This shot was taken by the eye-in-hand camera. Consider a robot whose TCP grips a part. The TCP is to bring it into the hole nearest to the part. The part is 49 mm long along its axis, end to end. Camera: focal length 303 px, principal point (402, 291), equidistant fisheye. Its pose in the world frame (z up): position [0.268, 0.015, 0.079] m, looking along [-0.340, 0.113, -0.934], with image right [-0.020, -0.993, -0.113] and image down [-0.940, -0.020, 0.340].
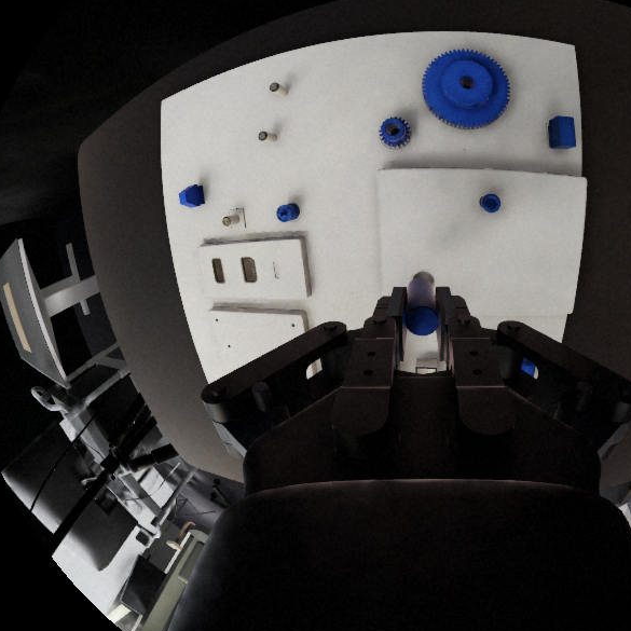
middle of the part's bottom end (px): (420, 289)
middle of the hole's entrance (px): (423, 282)
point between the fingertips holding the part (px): (421, 309)
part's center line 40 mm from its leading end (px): (421, 314)
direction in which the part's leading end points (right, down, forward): [0.04, -0.31, 0.95]
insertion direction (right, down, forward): [0.11, -0.34, 0.93]
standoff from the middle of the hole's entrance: 32.6 mm
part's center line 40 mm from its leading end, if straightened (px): (415, 316)
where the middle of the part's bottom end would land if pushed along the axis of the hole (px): (422, 274)
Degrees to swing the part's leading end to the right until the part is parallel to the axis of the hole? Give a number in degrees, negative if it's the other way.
4
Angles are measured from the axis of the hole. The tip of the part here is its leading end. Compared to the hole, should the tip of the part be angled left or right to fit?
Right.
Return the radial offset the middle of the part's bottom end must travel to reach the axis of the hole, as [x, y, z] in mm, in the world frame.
[-6.3, -0.3, 0.0]
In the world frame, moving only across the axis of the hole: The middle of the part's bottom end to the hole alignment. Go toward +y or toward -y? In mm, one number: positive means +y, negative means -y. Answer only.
-0.3
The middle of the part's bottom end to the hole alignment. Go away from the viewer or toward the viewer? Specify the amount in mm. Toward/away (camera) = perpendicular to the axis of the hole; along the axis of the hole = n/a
away, 6.2 mm
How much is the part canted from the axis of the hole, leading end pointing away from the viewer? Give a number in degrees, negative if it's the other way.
2
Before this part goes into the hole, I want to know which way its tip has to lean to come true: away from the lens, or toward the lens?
Toward the lens
